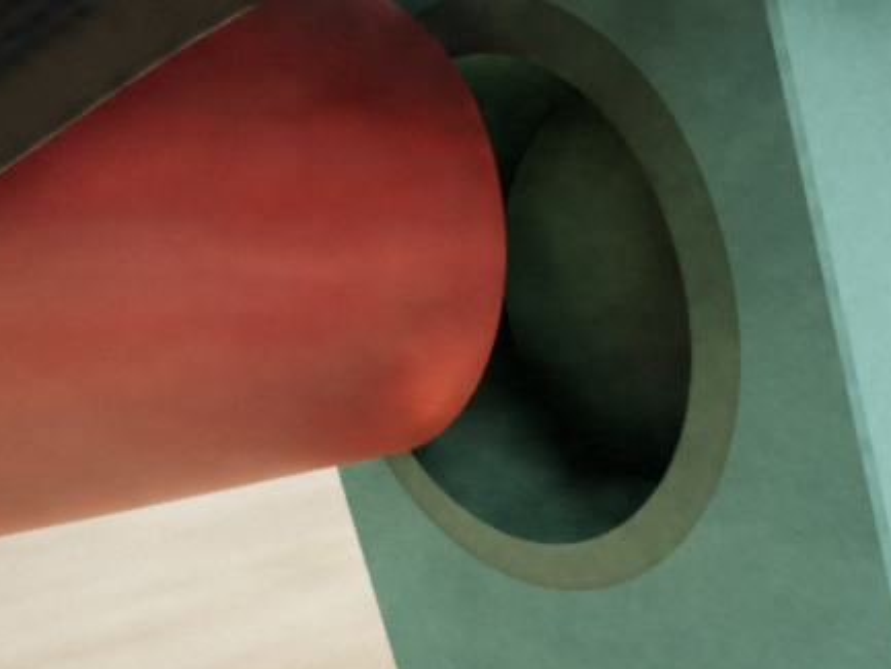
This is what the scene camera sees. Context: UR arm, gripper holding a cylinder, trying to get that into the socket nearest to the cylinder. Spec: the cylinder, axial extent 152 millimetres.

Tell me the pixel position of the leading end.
[353, 235]
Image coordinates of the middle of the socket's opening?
[498, 315]
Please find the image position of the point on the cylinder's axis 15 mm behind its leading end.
[187, 227]
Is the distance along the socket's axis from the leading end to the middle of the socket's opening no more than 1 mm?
No
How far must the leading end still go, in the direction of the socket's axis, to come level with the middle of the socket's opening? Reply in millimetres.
8.6 mm
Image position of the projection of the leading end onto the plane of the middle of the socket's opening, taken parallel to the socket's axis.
[429, 230]
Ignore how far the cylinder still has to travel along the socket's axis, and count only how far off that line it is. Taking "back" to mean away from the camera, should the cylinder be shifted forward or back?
forward
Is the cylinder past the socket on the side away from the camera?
Yes
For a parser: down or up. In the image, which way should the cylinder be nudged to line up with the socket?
down
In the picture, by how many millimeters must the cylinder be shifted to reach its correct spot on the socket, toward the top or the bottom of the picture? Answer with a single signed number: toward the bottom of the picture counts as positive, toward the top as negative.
+8.2 mm
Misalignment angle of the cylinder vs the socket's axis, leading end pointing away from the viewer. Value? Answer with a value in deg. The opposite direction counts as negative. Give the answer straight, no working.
+2.6
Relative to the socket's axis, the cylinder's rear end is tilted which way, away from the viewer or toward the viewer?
Toward
